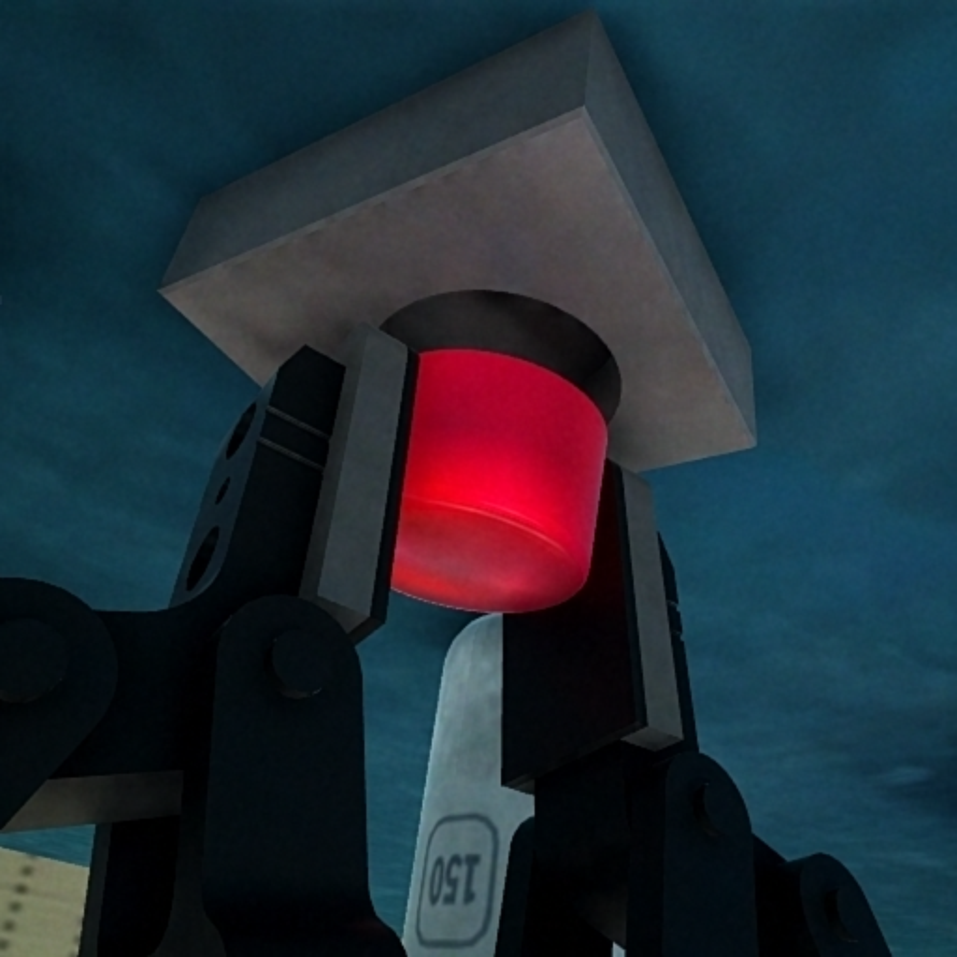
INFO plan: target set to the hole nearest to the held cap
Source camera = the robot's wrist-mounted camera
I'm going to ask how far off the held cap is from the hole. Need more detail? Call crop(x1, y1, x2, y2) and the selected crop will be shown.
crop(310, 200, 750, 640)
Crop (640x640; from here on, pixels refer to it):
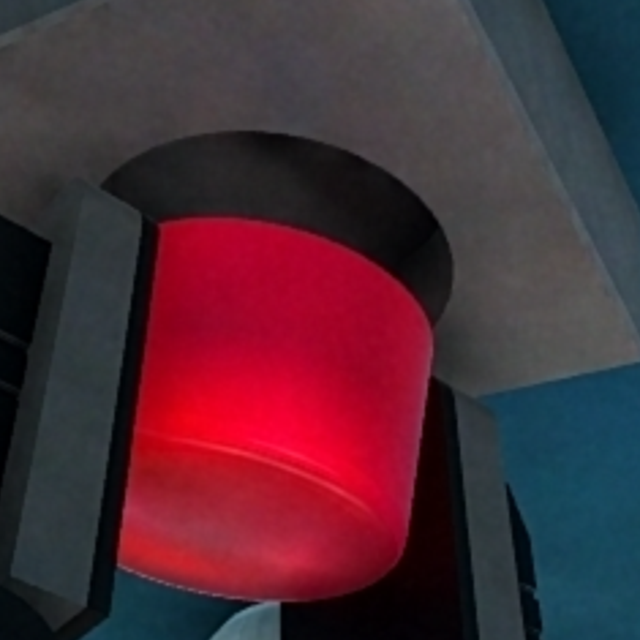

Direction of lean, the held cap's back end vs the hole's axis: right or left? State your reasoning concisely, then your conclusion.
Leading end at [256, 329]
10 mm back along its center line: [234, 431]
If it were straight, that would be at [241, 426]
The difference has a component of 6.7 px left
At about 12.39 px/mm, that's 6.7 / 12.39 = 0.5 mm
Its back end leans asin(0.5 / 10) = 3° that way, so its leading end points right
So: Left

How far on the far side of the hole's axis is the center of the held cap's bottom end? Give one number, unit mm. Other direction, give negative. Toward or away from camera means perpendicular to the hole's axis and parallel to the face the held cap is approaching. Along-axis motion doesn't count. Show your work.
Leading end at [256, 329], hole at [264, 270]
Gap along the axis ≈ 4.5 mm
Pushed straight in, it lands at [262, 288]
Its miss has a component of 18.1 px away from the camera
Scale that way ≈ 7.52 px/mm
Offset = 18.1 / 7.52 = 2.4 mm
So: 2.4

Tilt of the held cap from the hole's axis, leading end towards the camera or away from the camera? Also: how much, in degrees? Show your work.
Leading end at [256, 329]
10 mm back along its center line: [234, 431]
If it were straight, that would be at [241, 426]
The difference has a component of 6.6 px away from the camera
At about 6.83 px/mm, that's 6.6 / 6.83 = 1.0 mm
Its back end leans asin(1.0 / 10) = 6° that way, so its leading end points towards the camera
So: Towards, 6 deg

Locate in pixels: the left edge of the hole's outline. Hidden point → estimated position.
[79, 242]

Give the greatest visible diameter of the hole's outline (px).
376 px

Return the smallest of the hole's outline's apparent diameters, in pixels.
247 px
